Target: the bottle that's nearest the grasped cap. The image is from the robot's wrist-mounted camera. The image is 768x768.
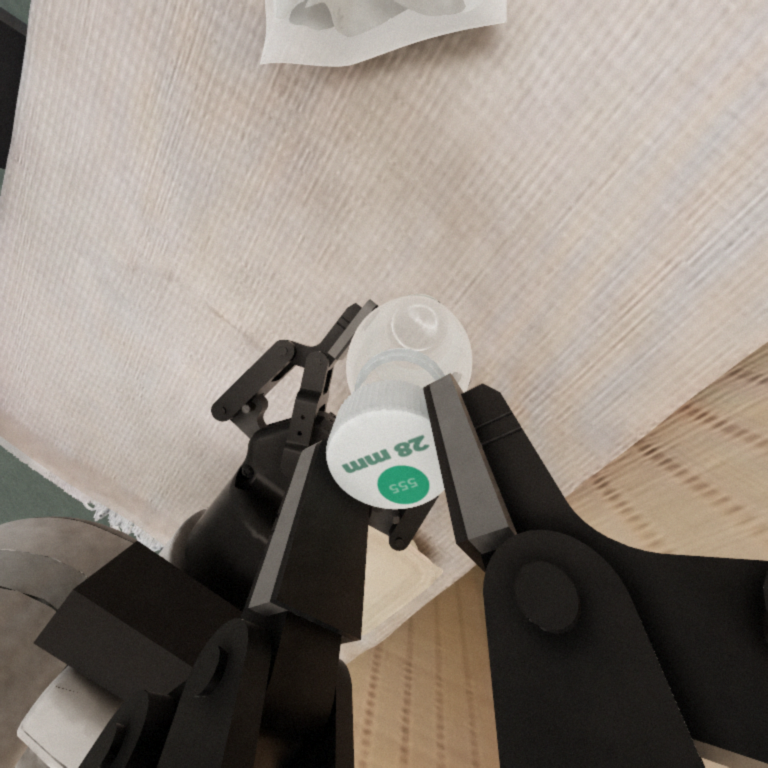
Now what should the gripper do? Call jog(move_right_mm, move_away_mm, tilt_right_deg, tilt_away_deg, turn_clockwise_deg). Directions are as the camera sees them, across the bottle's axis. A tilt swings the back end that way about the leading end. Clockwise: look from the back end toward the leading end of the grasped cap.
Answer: jog(-0.2, -2.3, -6, -8, 0)

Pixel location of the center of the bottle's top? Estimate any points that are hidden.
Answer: [396, 415]

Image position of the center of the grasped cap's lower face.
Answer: [392, 430]

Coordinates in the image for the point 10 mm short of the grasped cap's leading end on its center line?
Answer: [390, 455]

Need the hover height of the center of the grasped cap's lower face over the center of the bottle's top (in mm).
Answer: 5.2 mm

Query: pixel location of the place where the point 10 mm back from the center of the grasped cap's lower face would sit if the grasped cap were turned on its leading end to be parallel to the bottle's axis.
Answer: [387, 450]

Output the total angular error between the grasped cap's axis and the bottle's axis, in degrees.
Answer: 9°
